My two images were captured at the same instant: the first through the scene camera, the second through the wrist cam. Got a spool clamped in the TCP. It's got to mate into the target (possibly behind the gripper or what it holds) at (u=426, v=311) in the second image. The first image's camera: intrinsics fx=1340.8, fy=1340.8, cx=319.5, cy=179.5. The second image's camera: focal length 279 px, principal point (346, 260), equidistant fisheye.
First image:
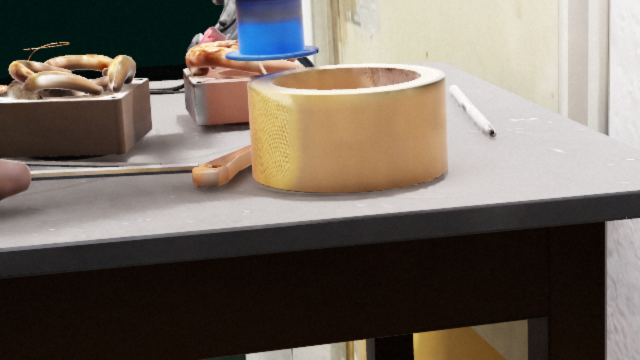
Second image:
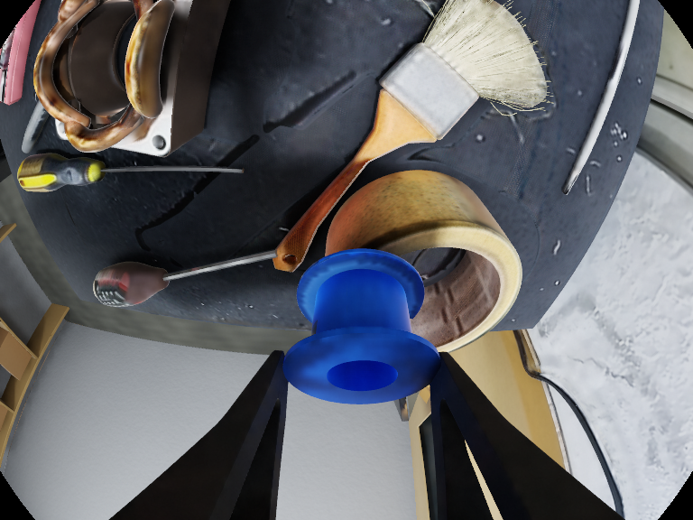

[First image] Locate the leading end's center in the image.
(272, 54)

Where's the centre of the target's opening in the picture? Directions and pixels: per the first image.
(346, 77)

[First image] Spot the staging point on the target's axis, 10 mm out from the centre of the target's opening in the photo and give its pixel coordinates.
(346, 58)

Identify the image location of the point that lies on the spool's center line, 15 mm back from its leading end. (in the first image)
(270, 26)

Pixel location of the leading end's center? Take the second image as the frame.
(360, 298)

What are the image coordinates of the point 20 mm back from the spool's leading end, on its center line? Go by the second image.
(362, 341)

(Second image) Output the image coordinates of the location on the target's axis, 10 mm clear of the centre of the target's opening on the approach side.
(430, 327)

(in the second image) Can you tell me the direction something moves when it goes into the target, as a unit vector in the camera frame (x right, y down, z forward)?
[0.00, -0.65, 0.76]

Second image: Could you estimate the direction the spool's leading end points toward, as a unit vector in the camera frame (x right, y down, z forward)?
[0.01, -0.64, 0.77]

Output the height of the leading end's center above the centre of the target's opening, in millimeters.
12.0 mm

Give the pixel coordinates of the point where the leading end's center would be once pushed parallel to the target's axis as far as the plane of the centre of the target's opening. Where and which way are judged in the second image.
(359, 277)

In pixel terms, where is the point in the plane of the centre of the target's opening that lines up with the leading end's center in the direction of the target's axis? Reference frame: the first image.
(273, 77)

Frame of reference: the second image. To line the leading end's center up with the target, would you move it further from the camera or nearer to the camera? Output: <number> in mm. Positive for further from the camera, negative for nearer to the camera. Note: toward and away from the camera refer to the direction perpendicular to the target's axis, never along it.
+30.9

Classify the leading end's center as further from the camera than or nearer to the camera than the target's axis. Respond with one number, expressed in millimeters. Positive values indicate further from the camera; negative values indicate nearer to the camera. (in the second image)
-30.9

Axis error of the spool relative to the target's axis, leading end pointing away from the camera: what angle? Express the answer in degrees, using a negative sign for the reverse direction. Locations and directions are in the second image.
+1

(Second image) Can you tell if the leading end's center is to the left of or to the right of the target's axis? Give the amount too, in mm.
Left, 27.7 mm

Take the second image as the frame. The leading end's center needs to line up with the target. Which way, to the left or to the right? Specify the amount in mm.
Right, 27.7 mm
